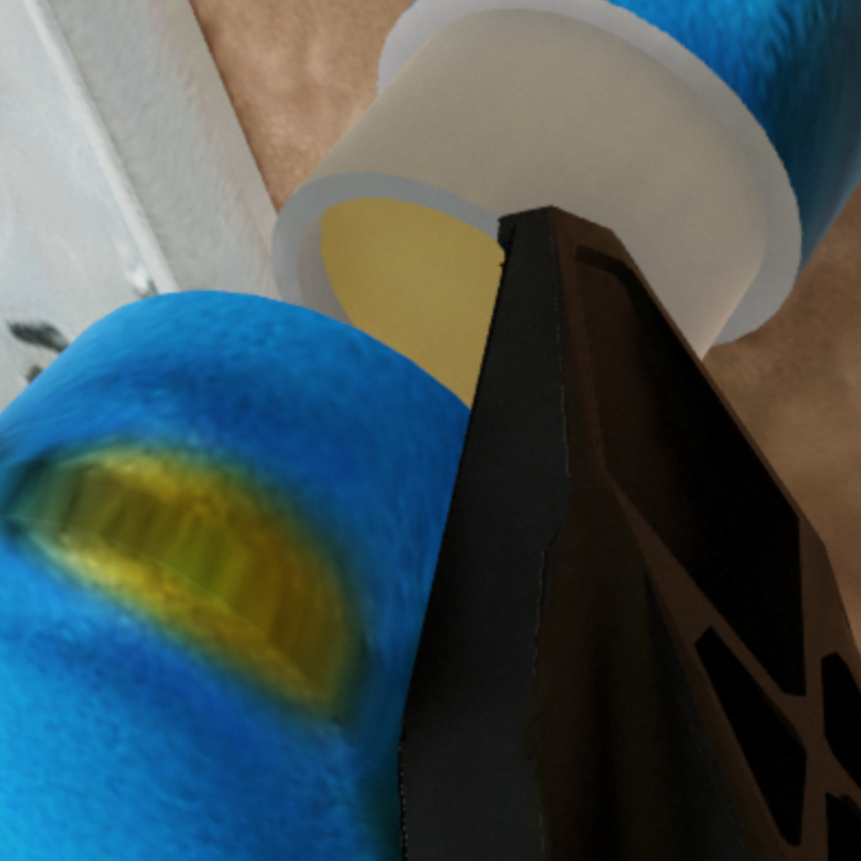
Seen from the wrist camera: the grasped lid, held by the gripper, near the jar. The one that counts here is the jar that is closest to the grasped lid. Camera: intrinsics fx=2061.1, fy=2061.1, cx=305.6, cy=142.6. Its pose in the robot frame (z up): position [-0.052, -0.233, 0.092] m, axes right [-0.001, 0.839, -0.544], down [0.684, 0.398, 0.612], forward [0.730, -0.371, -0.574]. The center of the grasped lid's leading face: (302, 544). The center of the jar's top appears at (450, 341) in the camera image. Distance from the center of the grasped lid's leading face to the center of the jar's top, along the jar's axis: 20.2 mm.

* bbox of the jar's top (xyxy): [270, 174, 646, 496]
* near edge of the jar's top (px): (529, 236)
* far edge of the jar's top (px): (384, 429)
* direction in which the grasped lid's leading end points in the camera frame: [0.46, -0.46, 0.76]
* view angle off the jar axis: 56.6°
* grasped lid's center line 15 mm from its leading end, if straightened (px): (139, 760)
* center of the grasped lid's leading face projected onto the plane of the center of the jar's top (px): (486, 300)
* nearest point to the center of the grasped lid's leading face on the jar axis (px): (271, 579)
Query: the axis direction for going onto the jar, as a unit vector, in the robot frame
[0.00, 0.00, -1.00]
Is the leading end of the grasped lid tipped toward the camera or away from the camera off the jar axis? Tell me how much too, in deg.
away, 14.6°
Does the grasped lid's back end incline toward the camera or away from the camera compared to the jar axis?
toward
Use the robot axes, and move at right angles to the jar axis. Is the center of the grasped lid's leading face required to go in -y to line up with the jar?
yes
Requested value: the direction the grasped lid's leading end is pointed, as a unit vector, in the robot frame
[0.24, -0.08, -0.97]
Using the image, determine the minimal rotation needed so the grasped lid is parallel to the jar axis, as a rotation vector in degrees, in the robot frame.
[4, 14, 0]
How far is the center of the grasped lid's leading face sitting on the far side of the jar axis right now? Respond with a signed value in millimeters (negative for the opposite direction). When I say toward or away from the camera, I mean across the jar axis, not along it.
-6
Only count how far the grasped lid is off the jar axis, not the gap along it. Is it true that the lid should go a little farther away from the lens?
Yes
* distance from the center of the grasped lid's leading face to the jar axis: 6 mm
